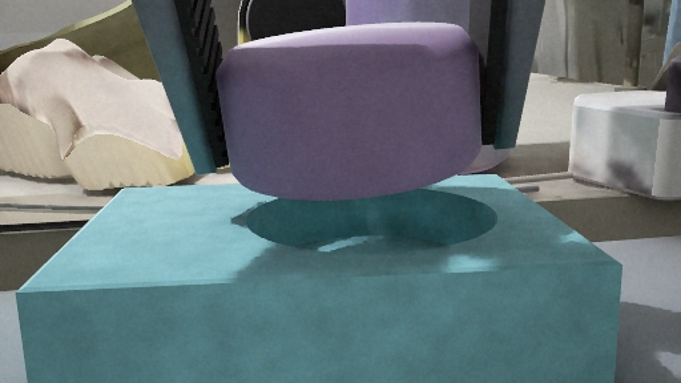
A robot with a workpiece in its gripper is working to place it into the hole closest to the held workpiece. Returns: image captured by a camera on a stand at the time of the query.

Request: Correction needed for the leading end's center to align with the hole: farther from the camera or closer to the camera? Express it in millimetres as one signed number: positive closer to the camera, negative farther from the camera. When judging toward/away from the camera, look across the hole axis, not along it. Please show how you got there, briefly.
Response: Leading end at (355,158), hole at (370,214)
Gap along the axis ≈ 12.9 mm
Pushed straight in, it lands at (356,213)
Its miss has a component of 0.6 px farther from the camera
Scale that way ≈ 1.14 px/mm
Offset = 0.6 / 1.14 = 0.5 mm
So: 0.5

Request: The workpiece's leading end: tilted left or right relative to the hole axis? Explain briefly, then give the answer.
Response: Leading end at (355,158)
20 mm back along its center line: (347,70)
If it were straight, that would be at (354,68)
The difference has a component of 6.8 px left
At about 4.59 px/mm, that's 6.8 / 4.59 = 1.5 mm
Its top leans asin(1.5 / 20) = 4° that way, so its leading end points right
So: right

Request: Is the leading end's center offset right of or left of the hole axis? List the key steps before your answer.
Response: Leading end at (355,158), hole at (370,214)
Gap along the axis ≈ 12.9 mm
Pushed straight in, it lands at (356,213)
Its miss has a component of 13.9 px left
Scale that way ≈ 4.37 px/mm
Offset = 13.9 / 4.37 = 3.2 mm
So: left

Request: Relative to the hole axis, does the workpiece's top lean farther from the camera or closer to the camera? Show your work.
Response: If it were straight, the workpiece would be seen about 79° from end-on
It's seen about 74° from end-on
Its top leans 79 - 74 = 5° closer to the camera, so its leading end points farther from the camera
So: closer

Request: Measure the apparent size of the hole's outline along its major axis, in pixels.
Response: 252

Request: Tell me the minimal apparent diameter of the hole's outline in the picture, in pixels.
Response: 66

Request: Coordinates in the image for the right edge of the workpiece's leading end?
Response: (479,147)

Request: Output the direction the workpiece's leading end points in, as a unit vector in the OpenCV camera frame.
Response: [0.10, 0.94, 0.32]

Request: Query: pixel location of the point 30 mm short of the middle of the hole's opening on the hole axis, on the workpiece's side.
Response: (368,81)

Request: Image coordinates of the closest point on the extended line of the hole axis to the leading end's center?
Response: (369,159)
